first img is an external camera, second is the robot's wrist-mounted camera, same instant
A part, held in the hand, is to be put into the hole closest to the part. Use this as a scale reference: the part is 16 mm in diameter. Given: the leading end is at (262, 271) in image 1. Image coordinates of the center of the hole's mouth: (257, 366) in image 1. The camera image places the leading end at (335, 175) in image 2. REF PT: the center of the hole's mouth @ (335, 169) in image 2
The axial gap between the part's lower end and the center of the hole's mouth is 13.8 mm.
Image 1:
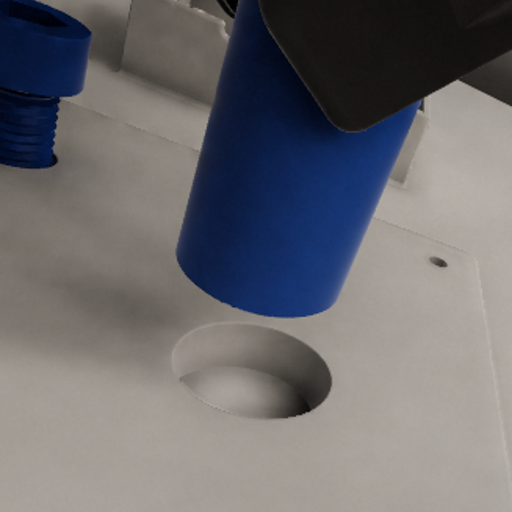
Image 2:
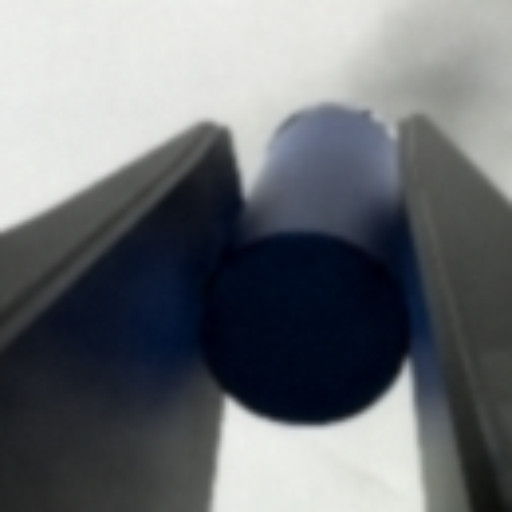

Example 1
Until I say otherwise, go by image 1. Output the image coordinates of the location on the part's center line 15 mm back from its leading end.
(304, 147)
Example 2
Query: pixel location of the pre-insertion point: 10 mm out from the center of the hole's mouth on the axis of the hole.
(280, 299)
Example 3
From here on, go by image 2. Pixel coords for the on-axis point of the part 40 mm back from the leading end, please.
(310, 294)
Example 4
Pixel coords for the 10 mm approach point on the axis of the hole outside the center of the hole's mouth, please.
(335, 192)
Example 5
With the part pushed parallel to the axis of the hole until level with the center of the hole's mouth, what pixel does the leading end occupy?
(334, 146)
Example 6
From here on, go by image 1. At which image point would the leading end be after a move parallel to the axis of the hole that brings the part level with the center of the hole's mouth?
(231, 370)
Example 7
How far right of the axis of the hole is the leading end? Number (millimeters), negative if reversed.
-2.5
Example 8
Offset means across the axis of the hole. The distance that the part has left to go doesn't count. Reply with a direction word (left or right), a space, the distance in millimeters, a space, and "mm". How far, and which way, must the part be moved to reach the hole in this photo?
right 2.5 mm
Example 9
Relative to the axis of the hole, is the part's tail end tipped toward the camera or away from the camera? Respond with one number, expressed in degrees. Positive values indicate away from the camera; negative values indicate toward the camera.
-3
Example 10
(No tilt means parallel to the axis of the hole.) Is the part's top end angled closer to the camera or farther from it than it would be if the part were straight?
It's angled closer to the camera.
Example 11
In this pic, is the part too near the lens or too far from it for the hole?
Too near
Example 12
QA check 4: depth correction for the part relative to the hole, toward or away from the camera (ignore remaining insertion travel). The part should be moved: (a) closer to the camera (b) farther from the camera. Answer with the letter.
b
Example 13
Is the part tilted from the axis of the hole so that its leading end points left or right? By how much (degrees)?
left, 1°
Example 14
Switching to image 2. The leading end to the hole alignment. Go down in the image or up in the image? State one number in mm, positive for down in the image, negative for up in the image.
3.1
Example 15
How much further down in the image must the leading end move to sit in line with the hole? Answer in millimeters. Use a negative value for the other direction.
3.1
